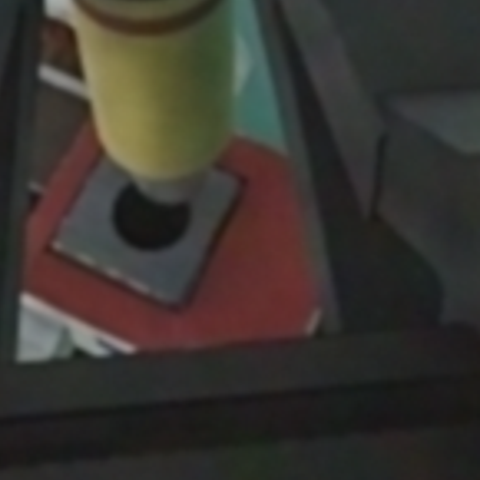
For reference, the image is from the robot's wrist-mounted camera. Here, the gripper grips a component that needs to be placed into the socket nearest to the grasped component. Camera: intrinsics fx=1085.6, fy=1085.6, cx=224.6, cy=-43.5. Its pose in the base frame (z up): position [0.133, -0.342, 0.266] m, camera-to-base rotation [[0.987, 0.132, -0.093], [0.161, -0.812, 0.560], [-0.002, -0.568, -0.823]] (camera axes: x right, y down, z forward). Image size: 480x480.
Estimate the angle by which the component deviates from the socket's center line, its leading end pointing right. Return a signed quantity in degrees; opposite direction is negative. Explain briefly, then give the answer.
Leading end at [173, 172]
50 mm back along its center line: [155, 15]
If it were straight, that would be at [158, 24]
The difference has a component of 1.9 px left
At about 7.29 px/mm, that's 1.9 / 7.29 = 0.3 mm
Its rear end leans asin(0.3 / 50) = 0° that way
Answer: 0

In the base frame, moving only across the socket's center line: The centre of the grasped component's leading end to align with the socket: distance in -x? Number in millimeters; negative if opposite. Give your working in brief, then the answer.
Move right ≈ -4.7 mm, along [0.95, 0.31, 0.00]
Move away from the camera ≈ -2.1 mm, along [-0.31, 0.95, 0.00]
x: -4.7 × 0.95 + -2.1 × -0.31 = -3.8 mm
Answer: 3.8

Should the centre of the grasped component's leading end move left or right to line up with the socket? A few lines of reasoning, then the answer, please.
Leading end at [173, 172], socket at [151, 212]
Gap along the axis ≈ 11.8 mm
Pushed straight in, it lands at [176, 198]
Its miss has a component of 26.0 px right
Scale that way ≈ 5.48 px/mm
Offset = 26.0 / 5.48 = 4.7 mm
Answer: Left

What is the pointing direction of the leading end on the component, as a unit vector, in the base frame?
[0.01, -0.03, -1.00]

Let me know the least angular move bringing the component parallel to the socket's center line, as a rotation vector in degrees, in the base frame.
[2, 1, 0]

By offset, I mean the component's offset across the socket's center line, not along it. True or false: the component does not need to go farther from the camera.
True

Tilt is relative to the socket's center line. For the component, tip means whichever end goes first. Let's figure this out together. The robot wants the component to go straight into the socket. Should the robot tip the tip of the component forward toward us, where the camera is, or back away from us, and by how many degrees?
Back away from us, 2 degrees.
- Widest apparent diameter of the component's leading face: 73 px
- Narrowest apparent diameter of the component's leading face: 66 px
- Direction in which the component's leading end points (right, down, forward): [0.01, 0.59, 0.81]
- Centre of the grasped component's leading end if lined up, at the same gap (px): [147, 187]
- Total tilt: 2°
